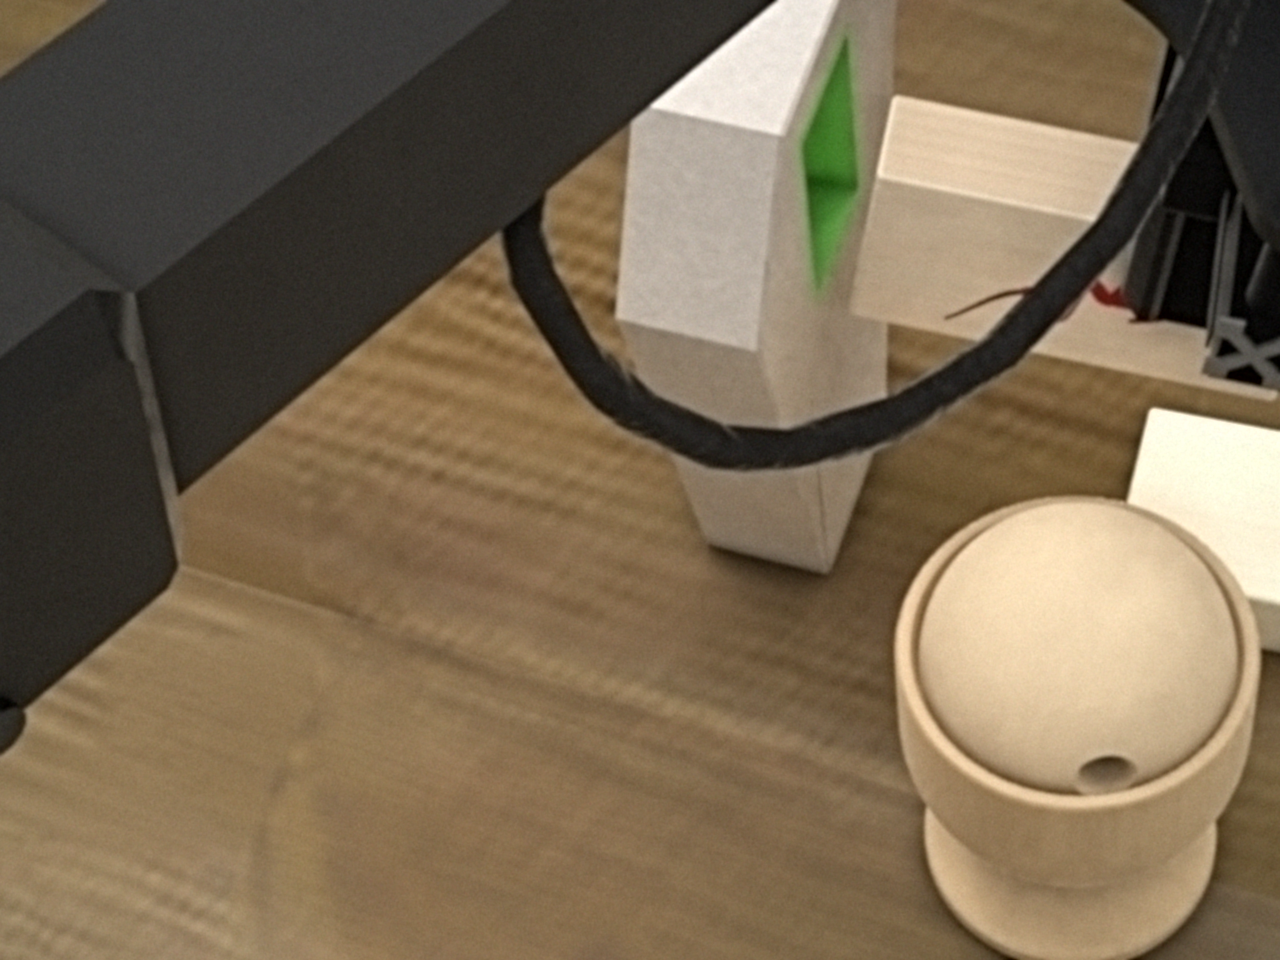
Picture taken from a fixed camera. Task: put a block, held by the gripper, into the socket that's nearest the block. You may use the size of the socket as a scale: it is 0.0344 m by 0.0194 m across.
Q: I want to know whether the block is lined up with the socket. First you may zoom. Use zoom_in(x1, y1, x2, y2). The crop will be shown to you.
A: zoom_in(710, 10, 1190, 490)
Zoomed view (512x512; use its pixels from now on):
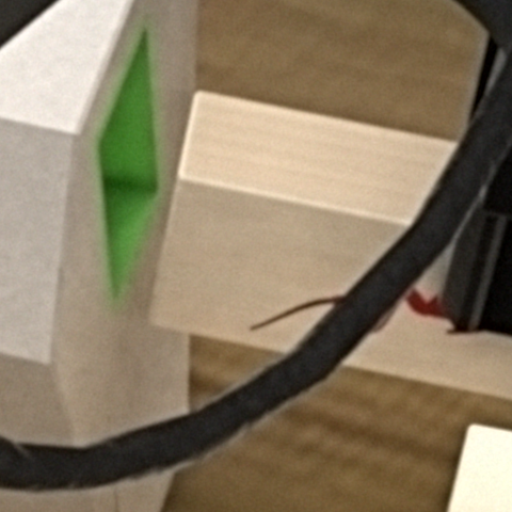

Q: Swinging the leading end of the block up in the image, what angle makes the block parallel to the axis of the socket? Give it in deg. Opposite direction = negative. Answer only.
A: 1

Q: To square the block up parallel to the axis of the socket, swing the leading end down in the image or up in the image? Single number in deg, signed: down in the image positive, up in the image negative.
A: -1

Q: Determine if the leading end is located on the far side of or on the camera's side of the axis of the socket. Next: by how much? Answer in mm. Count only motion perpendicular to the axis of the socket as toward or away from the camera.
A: 3 mm to the far side

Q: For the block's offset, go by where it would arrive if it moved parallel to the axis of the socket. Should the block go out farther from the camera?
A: No

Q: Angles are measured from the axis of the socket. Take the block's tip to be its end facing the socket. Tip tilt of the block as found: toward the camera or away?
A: As found, the tip is tilted 12° toward the camera.

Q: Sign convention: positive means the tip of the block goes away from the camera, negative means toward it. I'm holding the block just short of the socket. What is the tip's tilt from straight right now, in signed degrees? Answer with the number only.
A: -12

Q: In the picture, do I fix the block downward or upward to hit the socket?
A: Fix it upward in the picture.

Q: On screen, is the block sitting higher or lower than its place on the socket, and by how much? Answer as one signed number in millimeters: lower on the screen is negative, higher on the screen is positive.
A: -4 mm

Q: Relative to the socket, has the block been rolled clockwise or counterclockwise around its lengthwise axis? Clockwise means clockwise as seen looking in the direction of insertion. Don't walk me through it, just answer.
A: clockwise
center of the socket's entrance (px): (129, 168)
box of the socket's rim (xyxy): [98, 24, 158, 304]
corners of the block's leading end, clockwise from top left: (196, 88), (164, 240), (146, 326), (177, 175)
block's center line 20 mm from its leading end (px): (324, 240)
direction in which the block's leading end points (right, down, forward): [-0.98, -0.20, 0.05]
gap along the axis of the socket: 6 mm
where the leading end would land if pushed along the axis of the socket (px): (128, 200)
